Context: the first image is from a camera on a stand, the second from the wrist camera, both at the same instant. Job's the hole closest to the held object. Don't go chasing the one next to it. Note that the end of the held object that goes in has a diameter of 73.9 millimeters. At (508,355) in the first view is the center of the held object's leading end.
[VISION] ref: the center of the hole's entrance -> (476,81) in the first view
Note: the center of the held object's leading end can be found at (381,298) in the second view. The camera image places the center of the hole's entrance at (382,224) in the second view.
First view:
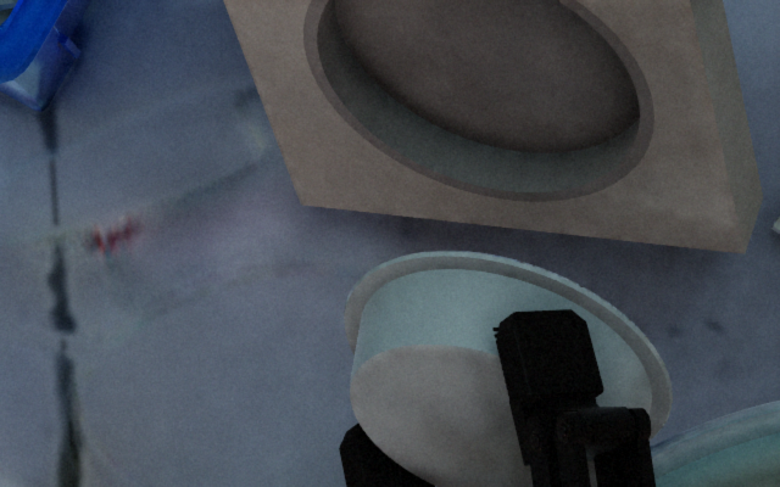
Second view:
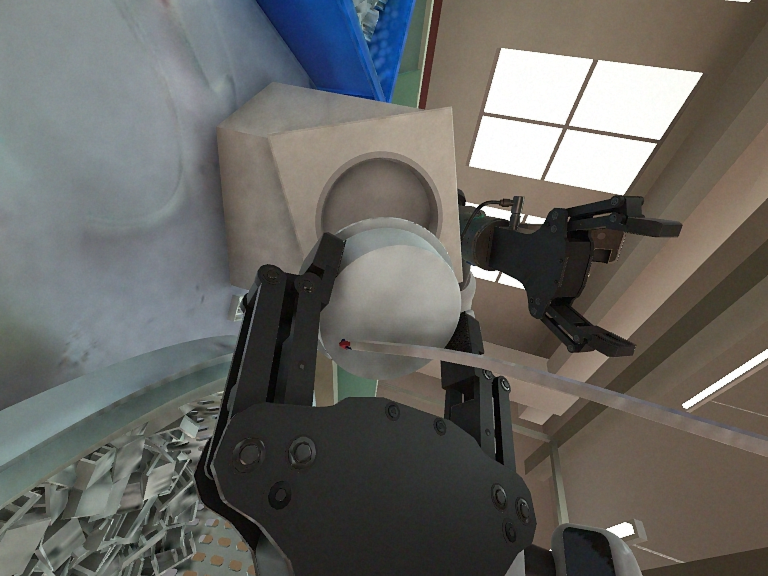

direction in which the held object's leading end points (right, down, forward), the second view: [-0.28, -0.35, 0.89]
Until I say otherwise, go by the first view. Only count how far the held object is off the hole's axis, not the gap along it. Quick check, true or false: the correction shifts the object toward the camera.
True
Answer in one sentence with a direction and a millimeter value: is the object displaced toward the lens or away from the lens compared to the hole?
It is displaced 11 mm away from the lens.
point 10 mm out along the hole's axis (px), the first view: (463,114)
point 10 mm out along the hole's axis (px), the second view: (387,226)
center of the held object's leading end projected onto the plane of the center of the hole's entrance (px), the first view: (583,155)
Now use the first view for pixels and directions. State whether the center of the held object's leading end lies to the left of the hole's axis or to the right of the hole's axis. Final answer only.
right
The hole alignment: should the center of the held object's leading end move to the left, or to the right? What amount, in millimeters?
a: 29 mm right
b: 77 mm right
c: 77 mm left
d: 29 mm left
d
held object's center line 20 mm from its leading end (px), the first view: (481,429)
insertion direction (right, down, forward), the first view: [0.32, -0.76, 0.57]
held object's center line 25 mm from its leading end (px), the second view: (399,323)
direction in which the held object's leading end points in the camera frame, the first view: [0.30, -0.77, 0.56]
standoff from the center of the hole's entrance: 58 mm
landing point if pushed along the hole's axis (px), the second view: (355,264)
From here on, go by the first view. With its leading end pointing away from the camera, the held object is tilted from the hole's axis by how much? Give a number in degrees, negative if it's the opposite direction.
0
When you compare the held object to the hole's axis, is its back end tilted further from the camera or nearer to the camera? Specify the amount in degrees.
0°
